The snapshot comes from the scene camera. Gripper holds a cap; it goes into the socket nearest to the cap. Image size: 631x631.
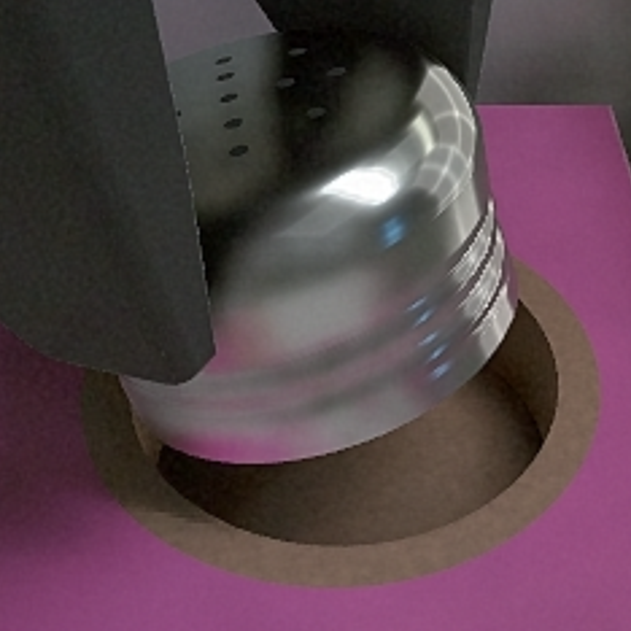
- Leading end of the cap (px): (327, 324)
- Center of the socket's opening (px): (352, 375)
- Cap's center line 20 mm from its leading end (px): (237, 113)
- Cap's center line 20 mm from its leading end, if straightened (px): (311, 130)
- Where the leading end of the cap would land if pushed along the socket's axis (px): (331, 378)
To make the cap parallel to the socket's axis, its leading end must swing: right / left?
Left
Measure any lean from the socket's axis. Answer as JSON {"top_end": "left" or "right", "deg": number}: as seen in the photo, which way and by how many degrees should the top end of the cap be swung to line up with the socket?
{"top_end": "right", "deg": 15}
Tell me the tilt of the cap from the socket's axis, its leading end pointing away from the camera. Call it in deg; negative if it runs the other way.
-10
